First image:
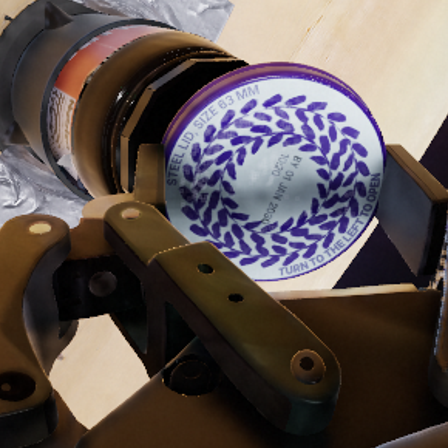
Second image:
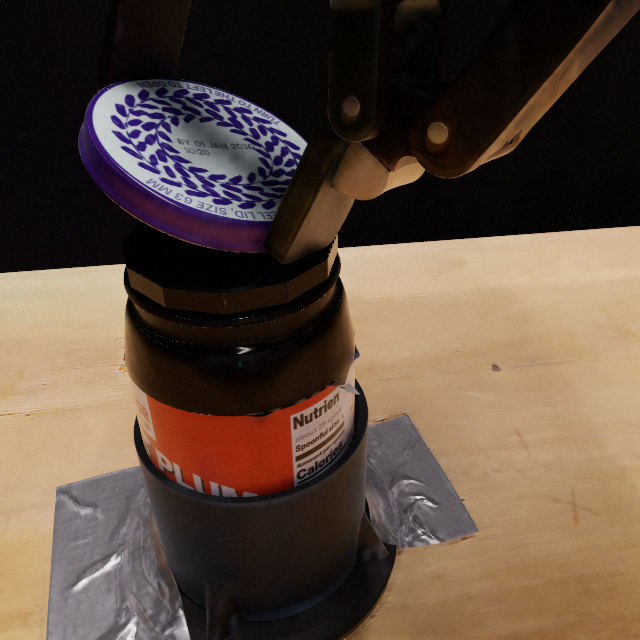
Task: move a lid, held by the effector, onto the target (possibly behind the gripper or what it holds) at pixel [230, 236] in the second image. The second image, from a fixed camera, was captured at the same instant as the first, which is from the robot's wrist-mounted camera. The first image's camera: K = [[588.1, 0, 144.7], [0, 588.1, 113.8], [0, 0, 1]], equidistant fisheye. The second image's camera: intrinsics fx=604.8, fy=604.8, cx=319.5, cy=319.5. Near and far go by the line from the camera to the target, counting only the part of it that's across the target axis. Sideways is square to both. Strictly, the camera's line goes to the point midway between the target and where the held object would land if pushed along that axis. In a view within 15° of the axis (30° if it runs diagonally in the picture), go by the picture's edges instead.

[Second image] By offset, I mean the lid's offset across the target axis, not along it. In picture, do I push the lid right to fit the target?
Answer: Yes
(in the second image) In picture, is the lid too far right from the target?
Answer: No
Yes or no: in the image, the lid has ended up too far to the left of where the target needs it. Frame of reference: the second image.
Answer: Yes
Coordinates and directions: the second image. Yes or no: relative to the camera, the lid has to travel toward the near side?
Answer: Yes
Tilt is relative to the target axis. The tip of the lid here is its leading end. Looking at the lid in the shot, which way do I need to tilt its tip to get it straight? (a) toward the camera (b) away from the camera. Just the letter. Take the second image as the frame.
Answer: a
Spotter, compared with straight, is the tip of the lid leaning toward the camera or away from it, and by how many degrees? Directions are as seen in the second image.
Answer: Away from the camera, 13.4°
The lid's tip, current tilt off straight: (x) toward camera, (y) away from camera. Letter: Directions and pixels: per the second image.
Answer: y
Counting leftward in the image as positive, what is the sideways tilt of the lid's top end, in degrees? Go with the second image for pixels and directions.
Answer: -21.1°
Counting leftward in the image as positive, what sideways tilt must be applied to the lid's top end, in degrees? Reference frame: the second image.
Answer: 21.1°
